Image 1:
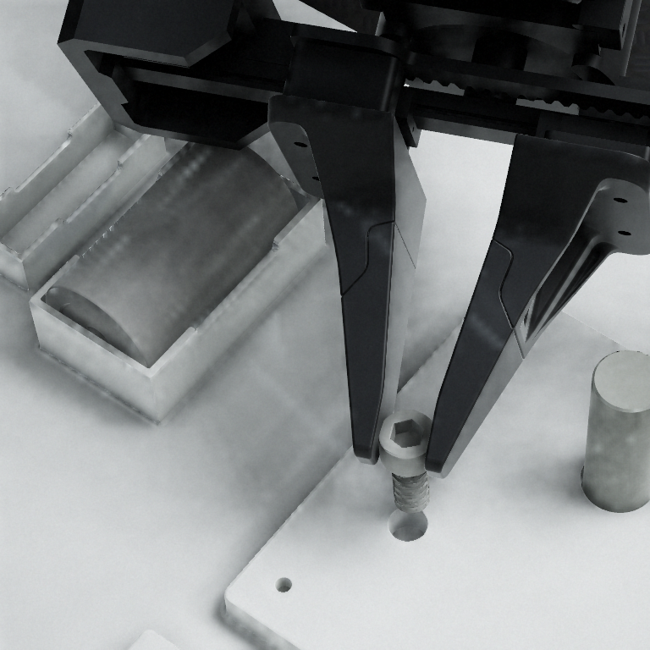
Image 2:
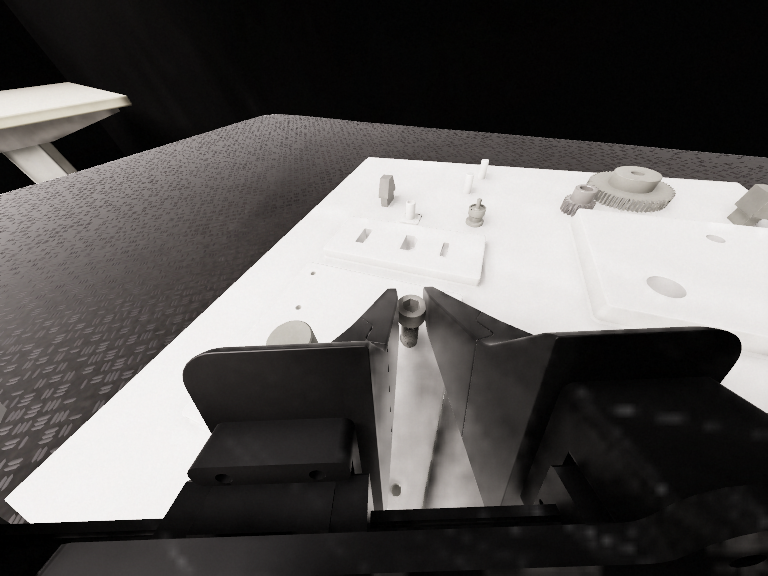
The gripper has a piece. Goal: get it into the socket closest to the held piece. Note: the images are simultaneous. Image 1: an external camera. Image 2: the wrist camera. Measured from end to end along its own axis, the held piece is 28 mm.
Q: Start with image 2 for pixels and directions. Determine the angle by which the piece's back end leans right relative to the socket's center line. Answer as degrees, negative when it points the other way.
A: 1
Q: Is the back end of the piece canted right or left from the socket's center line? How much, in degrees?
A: right, 1°
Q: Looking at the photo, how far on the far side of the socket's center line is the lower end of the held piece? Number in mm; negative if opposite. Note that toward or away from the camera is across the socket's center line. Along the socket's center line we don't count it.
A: -4
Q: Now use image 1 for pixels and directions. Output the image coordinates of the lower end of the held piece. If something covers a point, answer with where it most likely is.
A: [412, 499]
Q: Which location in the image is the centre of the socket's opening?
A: [407, 523]
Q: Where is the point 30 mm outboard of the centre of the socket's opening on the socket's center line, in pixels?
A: [405, 454]
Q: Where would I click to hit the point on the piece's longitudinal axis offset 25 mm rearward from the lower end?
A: [407, 441]
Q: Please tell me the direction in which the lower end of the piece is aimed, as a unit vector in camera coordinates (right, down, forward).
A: [0.07, 0.57, 0.82]
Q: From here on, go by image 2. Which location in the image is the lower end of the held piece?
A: [409, 340]
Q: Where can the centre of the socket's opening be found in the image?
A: [408, 337]
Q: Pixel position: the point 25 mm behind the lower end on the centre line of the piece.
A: [411, 309]
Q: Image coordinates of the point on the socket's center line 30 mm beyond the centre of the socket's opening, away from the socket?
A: [409, 301]
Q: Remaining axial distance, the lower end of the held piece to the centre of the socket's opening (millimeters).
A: 4 mm
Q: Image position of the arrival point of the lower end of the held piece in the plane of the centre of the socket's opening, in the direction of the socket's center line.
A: [408, 344]
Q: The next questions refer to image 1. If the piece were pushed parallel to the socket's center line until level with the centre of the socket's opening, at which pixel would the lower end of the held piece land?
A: [412, 508]
